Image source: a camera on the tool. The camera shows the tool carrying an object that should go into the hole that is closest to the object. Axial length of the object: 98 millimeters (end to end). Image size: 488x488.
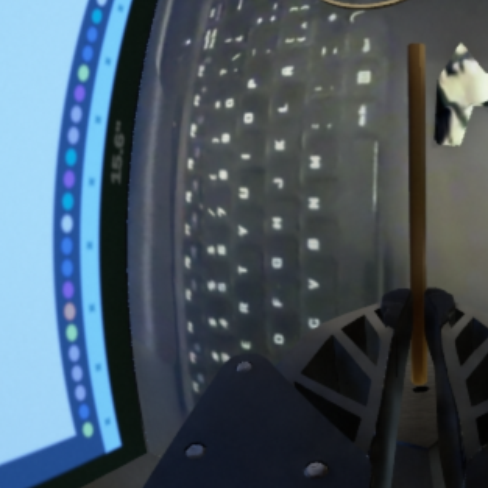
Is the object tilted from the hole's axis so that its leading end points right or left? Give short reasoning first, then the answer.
Leading end at [419, 381]
50 mm back along its center line: [417, 220]
If it were straight, that would be at [400, 219]
The difference has a component of 16.9 px right
At about 3.53 px/mm, that's 16.9 / 3.53 = 4.8 mm
Its back end leans asin(4.8 / 50) = 6° that way, so its leading end points left
Answer: left
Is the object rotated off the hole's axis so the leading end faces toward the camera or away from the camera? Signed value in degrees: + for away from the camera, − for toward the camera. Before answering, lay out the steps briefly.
If it were straight, the object would be seen about 69° from end-on
It's seen about 59° from end-on
Its back end leans 69 - 59 = 10° toward the camera, so its leading end points away from the camera
Answer: 10
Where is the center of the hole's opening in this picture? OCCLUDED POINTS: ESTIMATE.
[421, 389]
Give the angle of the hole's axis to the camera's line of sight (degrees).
68°
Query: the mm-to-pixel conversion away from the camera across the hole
1.2
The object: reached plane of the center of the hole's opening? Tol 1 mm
no
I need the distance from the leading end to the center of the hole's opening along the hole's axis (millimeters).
3.5 mm
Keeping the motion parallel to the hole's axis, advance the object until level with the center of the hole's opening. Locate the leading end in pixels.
[420, 391]
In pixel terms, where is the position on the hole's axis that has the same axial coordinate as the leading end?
[419, 379]
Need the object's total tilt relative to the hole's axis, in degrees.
12°
